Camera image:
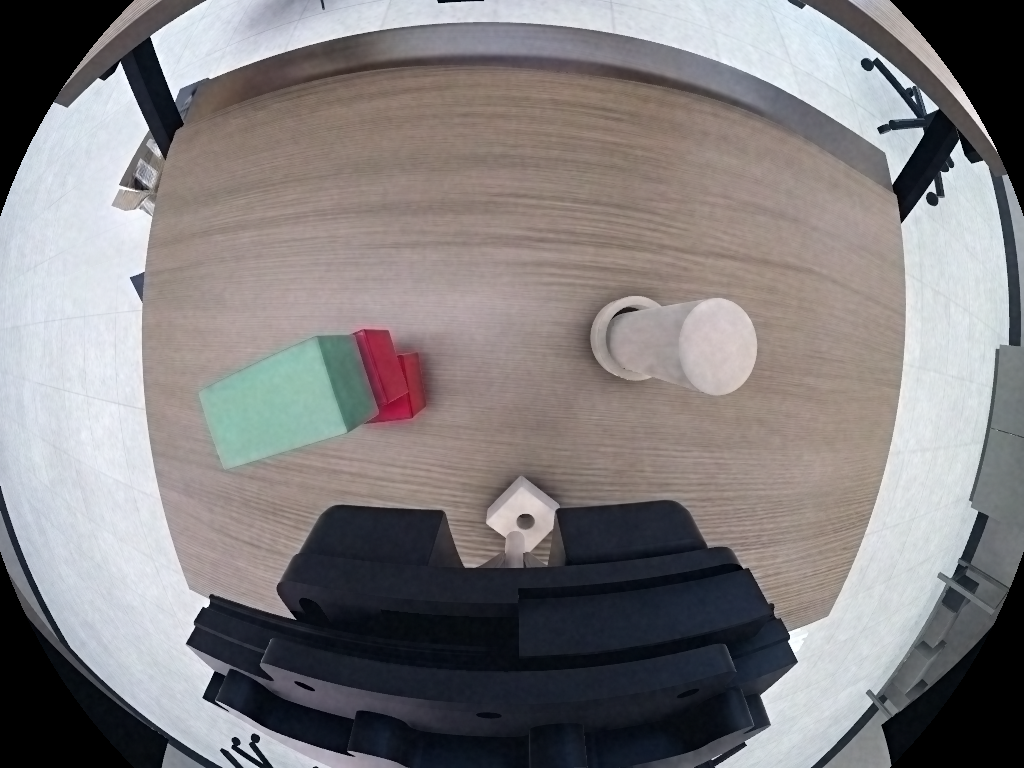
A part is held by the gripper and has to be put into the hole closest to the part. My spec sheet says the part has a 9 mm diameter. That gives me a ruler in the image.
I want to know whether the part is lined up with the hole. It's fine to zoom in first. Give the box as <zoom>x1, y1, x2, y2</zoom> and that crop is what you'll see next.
<zoom>460, 500, 560, 600</zoom>
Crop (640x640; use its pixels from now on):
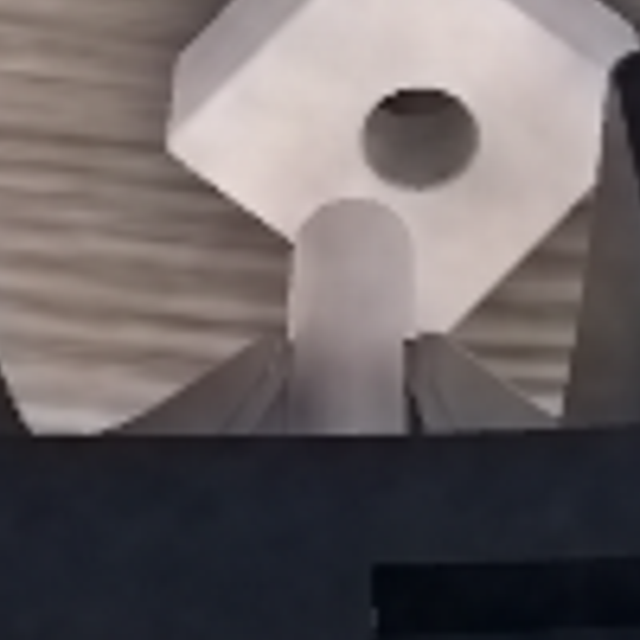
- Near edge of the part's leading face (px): (351, 195)
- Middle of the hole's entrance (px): (420, 141)
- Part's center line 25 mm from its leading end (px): (351, 403)
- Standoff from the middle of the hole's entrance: 17 mm
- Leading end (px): (353, 248)
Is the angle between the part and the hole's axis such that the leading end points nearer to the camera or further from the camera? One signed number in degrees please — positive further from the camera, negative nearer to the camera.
6
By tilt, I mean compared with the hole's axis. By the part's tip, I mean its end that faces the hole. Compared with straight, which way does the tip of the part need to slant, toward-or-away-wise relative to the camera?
Toward the camera
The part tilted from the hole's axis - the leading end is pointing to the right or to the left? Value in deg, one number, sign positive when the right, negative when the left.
1
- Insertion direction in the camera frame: [0.00, -0.13, 0.99]
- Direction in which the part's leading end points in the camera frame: [0.02, -0.02, 1.00]
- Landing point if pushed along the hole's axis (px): (352, 144)
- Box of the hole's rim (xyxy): [362, 90, 478, 190]
